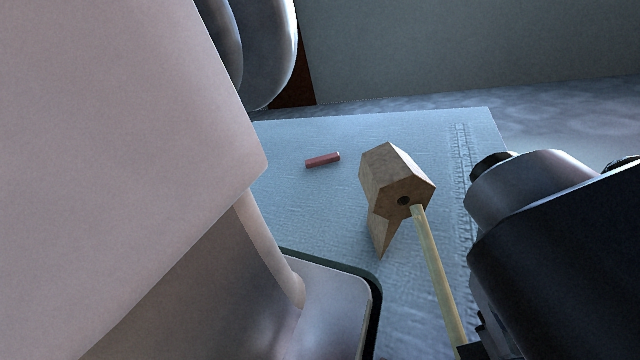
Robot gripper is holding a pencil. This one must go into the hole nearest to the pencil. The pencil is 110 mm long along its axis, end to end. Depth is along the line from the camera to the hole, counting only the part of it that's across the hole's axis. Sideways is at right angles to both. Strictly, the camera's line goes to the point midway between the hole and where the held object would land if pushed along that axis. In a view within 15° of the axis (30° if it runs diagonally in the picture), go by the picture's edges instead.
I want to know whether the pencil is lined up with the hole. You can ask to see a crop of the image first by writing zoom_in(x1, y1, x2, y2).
zoom_in(370, 160, 470, 260)
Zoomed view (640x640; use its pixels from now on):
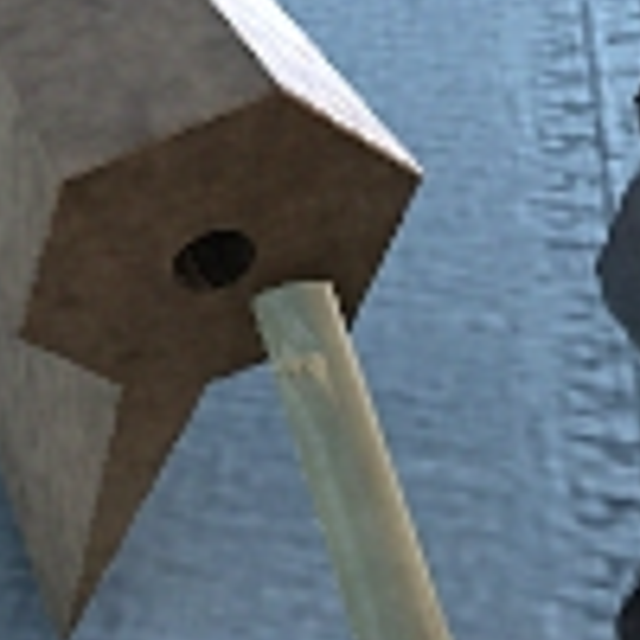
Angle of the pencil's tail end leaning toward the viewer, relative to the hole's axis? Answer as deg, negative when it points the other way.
-22
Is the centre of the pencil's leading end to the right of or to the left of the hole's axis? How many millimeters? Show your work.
Leading end at (291, 295), hole at (213, 261)
Gap along the axis ≈ 8.1 mm
Pushed straight in, it lands at (256, 241)
Its miss has a component of 46.8 px to the right
Scale that way ≈ 10.03 px/mm
Offset = 46.8 / 10.03 = 4.7 mm
So: right, 4.7 mm
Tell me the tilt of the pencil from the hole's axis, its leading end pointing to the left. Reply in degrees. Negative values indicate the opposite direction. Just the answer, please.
-14
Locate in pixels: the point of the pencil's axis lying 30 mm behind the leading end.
(393, 614)
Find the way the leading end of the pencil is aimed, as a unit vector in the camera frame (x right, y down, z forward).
[-0.08, -0.88, 0.46]
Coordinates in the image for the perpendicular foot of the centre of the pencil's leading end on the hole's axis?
(246, 315)
